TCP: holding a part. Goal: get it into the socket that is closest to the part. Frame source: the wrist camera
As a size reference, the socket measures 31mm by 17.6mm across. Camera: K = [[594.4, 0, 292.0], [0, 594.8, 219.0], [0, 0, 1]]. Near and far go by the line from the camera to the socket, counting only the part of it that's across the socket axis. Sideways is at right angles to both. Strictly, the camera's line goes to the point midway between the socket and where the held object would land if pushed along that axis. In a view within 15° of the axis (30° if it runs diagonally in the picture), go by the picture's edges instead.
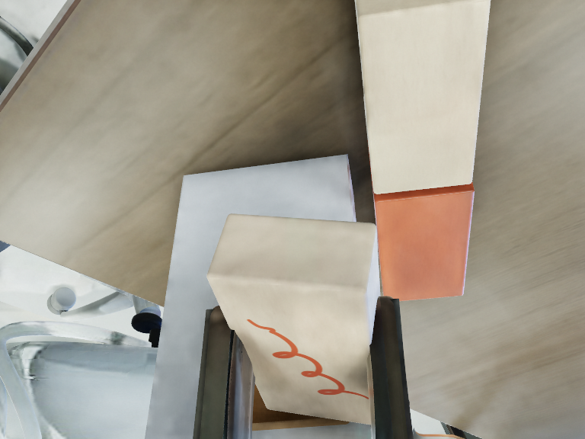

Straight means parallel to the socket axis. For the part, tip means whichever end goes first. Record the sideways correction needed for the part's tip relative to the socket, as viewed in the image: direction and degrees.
Right, 2°

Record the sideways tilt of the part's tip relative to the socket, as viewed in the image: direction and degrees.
Left, 2°

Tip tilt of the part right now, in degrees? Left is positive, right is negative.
+2°

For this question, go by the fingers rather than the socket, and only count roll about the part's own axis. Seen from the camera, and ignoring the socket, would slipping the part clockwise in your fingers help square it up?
No

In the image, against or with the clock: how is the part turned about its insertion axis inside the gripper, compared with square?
with the clock

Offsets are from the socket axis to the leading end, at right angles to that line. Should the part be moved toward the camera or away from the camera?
away from the camera

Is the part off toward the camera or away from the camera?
toward the camera

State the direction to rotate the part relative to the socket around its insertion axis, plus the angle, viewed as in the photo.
counterclockwise, 12°

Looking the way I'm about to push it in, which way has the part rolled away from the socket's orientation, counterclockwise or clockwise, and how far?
Clockwise, 12°.

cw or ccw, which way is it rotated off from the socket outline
cw

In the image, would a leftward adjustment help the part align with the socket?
Yes

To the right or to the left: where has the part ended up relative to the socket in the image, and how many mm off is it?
To the right, 11.7 mm
